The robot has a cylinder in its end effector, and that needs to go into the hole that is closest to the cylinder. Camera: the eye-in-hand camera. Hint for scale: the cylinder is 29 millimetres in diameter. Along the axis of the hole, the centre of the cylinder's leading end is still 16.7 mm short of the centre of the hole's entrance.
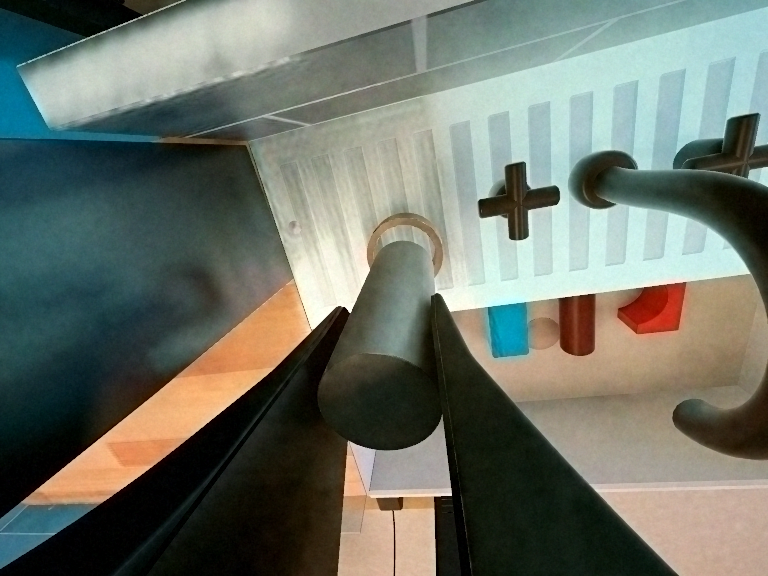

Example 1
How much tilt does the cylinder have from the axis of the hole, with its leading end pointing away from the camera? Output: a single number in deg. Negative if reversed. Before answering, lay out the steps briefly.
If it were straight, the cylinder would be seen about 20° from end-on
It's seen about 21° from end-on
Its back end leans 21 - 20 = 1° away from the camera, so its leading end points towards the camera
Final answer: -1

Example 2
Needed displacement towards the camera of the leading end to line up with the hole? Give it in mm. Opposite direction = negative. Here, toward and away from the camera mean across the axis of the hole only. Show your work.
Leading end at [403, 269], hole at [404, 256]
Gap along the axis ≈ 16.7 mm
Pushed straight in, it lands at [405, 258]
Its miss has a component of 2.5 px away from the camera
Scale that way ≈ 1.81 px/mm
Offset = 2.5 / 1.81 = 1.4 mm
Final answer: 1.4
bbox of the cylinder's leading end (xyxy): [373, 240, 433, 296]
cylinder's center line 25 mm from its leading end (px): [399, 291]
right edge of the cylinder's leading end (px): [433, 275]
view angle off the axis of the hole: 18°
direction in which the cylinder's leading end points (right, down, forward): [0.12, -0.40, 0.91]
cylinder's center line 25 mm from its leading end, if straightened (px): [399, 290]
